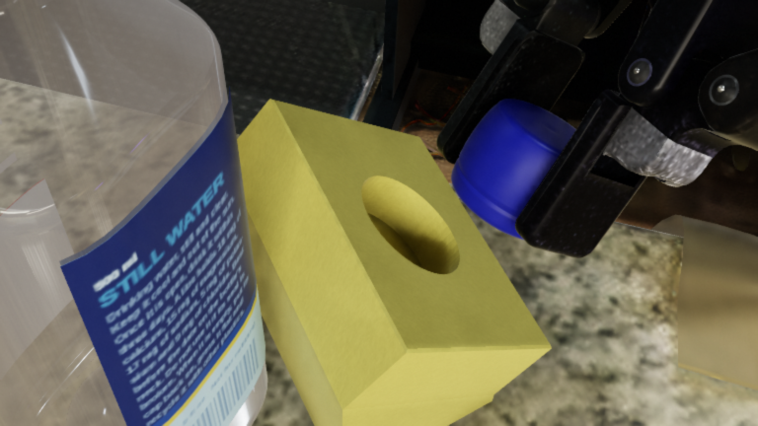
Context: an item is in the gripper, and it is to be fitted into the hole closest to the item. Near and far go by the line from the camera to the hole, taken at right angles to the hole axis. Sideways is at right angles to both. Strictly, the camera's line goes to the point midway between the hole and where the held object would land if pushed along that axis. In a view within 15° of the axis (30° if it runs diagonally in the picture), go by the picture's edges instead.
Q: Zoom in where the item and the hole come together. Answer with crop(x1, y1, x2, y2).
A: crop(290, 36, 680, 426)
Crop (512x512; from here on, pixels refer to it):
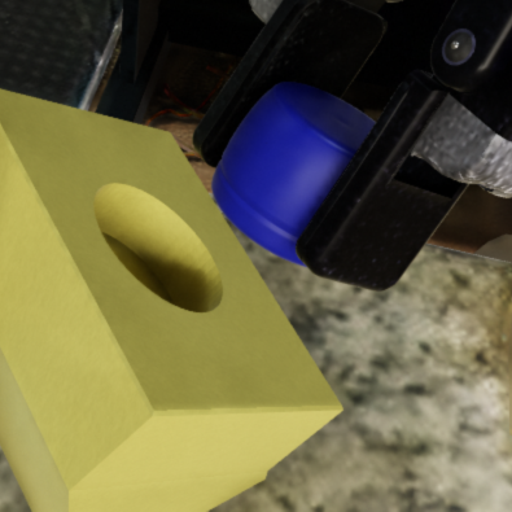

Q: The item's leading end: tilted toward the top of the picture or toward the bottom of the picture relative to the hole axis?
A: Down

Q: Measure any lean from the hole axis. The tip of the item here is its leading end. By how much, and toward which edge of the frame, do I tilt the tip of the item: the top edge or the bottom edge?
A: 13° toward the top edge

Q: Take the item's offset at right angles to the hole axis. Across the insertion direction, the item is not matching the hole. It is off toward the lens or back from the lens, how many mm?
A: Toward the lens, 11.1 mm.

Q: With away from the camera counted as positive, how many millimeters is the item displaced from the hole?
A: -11.1 mm
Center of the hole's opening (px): (159, 246)
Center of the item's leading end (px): (277, 223)
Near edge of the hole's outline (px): (129, 272)
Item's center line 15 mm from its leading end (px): (318, 159)
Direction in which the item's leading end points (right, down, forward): [-0.45, 0.78, 0.44]
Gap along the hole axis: 26.5 mm
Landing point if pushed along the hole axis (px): (186, 309)
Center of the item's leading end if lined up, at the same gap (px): (245, 161)
